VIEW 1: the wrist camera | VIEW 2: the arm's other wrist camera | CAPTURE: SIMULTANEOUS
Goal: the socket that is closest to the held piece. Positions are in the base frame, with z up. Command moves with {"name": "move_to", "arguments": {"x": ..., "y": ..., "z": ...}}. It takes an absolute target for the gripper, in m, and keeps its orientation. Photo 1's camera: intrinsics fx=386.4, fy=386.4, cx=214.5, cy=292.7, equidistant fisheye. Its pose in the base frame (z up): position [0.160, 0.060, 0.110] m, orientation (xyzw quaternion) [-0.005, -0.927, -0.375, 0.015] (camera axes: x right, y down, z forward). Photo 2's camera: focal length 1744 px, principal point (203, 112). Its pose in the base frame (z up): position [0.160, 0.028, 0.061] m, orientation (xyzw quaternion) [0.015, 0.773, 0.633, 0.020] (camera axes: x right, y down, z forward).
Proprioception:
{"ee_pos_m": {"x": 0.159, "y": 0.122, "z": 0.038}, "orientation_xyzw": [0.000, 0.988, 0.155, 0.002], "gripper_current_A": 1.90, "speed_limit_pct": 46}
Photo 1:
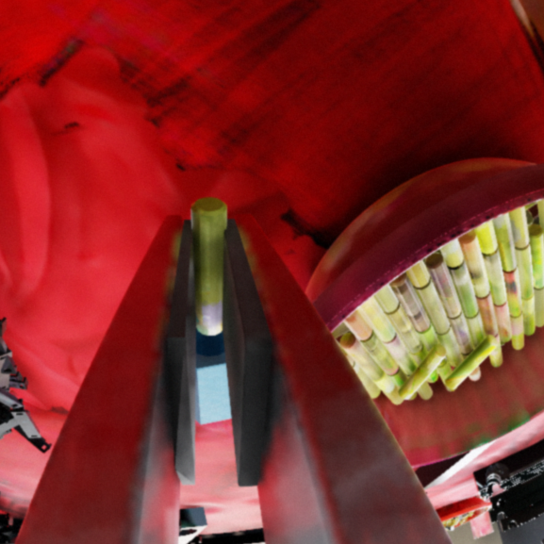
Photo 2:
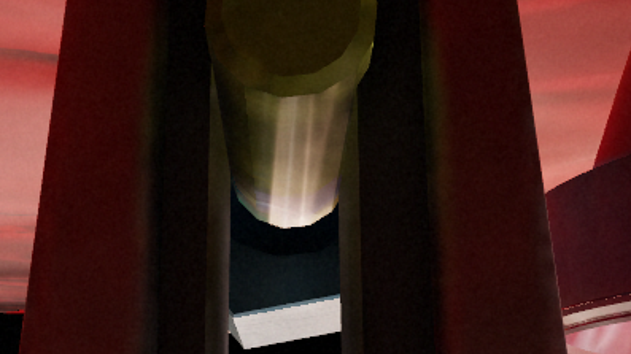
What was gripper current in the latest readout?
1.90 A
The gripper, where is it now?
{"x": 0.159, "y": 0.122, "z": 0.038}
